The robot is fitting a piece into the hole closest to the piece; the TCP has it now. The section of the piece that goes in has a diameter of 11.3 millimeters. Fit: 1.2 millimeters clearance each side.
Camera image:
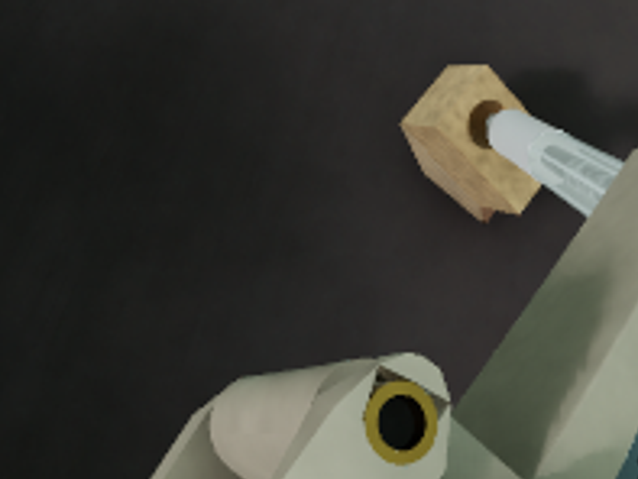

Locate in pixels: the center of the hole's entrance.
[489, 124]

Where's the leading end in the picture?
[494, 122]

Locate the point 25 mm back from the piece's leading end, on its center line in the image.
[517, 136]

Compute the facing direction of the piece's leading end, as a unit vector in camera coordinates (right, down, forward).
[-0.14, -0.23, 0.96]

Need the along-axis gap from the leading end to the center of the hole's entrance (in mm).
2.2

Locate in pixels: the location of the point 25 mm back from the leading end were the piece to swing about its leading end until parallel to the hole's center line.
[549, 126]

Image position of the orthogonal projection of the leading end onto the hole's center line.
[493, 125]

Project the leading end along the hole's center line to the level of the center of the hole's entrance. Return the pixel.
[489, 122]

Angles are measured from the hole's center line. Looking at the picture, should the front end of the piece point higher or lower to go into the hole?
lower

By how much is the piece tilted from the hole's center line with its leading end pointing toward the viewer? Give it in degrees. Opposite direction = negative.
-19

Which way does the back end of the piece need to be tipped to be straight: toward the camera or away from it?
The back end needs to be tipped away from the camera.

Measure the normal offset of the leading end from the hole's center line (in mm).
0.8
